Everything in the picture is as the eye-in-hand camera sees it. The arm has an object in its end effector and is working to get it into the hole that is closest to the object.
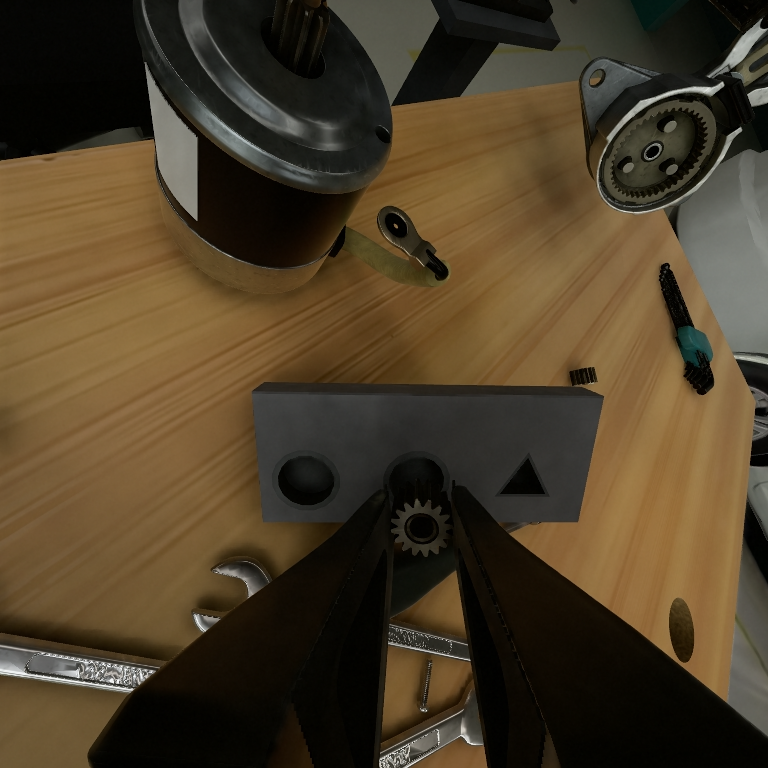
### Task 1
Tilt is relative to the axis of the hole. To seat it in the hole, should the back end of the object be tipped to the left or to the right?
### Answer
right

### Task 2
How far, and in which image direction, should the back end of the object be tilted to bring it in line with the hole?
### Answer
7° to the right

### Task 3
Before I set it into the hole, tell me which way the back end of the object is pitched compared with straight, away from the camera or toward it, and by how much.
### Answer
Toward the camera by 6°

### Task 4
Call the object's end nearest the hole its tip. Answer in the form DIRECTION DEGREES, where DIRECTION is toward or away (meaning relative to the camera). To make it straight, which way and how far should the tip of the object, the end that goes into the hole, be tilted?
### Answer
toward 6
